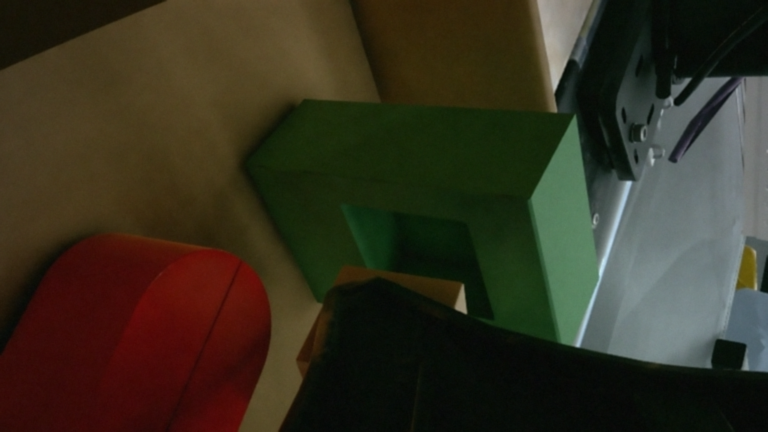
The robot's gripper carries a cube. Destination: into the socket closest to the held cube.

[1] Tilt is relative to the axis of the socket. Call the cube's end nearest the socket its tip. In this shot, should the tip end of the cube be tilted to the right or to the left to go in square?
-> It should be tilted to the right.

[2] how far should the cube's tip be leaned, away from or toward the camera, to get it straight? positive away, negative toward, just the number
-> -6°

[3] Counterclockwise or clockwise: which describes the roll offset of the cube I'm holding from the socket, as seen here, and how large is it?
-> Clockwise, 8°.

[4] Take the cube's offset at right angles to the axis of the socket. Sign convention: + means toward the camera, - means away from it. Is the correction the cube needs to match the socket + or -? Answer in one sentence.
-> The correction is +.

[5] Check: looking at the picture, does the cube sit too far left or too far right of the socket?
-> Too far right
